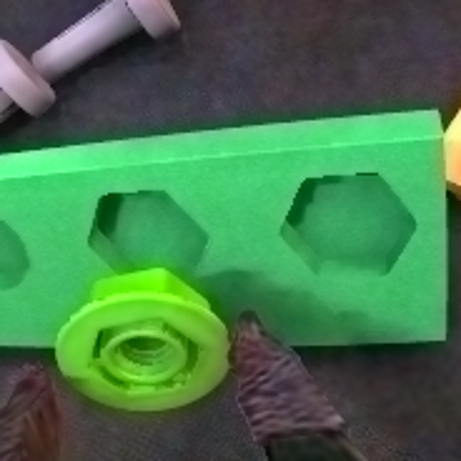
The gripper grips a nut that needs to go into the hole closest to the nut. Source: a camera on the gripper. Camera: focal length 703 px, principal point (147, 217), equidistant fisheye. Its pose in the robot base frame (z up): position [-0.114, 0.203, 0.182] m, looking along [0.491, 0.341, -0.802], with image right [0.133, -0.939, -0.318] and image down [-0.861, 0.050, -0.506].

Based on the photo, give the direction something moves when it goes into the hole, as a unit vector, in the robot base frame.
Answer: [0.91, 0.00, -0.42]
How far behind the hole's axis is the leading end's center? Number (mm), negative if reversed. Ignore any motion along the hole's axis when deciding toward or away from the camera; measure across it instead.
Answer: -5.7
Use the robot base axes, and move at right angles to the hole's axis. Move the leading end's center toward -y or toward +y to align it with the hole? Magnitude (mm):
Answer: +y, 7.8 mm
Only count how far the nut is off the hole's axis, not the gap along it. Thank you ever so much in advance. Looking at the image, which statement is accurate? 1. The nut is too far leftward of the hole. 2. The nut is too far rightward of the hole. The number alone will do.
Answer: 2
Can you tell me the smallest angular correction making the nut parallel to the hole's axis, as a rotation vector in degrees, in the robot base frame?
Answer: [-6, 5, -12]
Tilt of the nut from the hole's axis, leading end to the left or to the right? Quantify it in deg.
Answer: left, 14 degrees
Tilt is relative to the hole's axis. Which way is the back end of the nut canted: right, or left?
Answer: It's canted right.
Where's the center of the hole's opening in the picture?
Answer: (147, 241)
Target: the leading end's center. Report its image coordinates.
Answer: (144, 314)
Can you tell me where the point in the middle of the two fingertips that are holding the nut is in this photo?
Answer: (143, 346)
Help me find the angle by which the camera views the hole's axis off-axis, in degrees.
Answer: 40 degrees
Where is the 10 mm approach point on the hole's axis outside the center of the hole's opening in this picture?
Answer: (136, 267)
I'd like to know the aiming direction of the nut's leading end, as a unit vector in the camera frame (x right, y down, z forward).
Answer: [0.01, -0.61, 0.80]
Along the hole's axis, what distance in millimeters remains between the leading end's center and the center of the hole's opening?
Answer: 28.7 mm
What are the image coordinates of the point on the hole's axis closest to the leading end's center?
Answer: (112, 321)
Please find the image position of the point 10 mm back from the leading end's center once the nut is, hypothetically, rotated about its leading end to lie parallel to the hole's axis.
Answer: (131, 348)
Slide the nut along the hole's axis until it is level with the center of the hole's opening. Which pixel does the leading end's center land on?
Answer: (175, 233)
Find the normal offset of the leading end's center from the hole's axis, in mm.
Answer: 8.1 mm
